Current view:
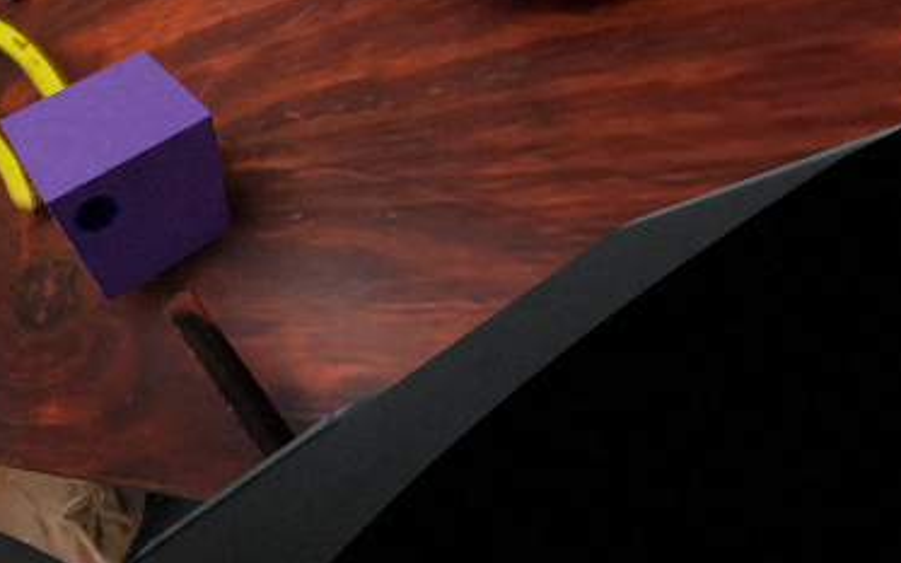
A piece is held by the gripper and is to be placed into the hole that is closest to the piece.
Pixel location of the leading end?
[176, 298]

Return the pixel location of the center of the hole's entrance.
[96, 214]

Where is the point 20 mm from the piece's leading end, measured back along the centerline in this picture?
[229, 375]

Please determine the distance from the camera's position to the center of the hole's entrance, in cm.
12.2 cm

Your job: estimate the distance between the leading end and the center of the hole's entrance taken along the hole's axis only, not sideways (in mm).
28 mm

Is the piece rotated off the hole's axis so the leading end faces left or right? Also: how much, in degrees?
0°

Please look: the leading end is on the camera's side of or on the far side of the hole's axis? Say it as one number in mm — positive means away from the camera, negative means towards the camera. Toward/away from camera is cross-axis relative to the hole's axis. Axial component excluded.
7

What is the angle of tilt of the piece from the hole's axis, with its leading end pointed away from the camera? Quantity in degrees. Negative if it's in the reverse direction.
-15
